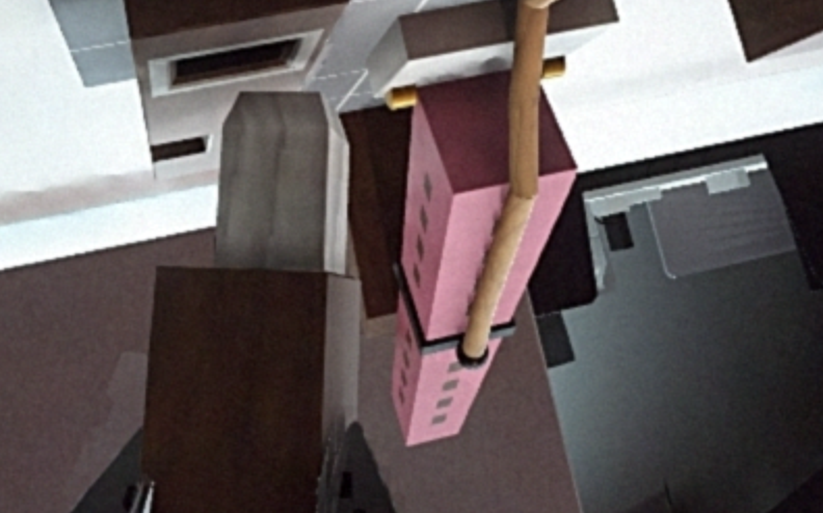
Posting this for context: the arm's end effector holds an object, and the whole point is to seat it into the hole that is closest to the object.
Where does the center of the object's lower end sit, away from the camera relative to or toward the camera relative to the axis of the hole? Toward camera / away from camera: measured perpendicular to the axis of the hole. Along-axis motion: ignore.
away
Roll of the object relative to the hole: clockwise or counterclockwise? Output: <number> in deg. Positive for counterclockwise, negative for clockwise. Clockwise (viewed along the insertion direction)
17
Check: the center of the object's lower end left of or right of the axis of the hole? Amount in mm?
right, 4.7 mm
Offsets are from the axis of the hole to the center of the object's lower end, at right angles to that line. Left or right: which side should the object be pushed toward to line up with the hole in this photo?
left
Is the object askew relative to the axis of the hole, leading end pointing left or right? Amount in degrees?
right, 14°
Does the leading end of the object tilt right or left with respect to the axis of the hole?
right
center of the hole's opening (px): (232, 65)
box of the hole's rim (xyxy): [172, 38, 298, 88]
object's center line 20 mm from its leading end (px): (279, 318)
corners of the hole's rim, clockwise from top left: (172, 61), (298, 38), (285, 68), (173, 88)
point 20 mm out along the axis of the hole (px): (273, 279)
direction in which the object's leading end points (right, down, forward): [0.04, -0.96, 0.28]
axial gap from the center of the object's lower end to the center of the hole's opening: 4.0 mm
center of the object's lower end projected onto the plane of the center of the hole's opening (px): (281, 60)
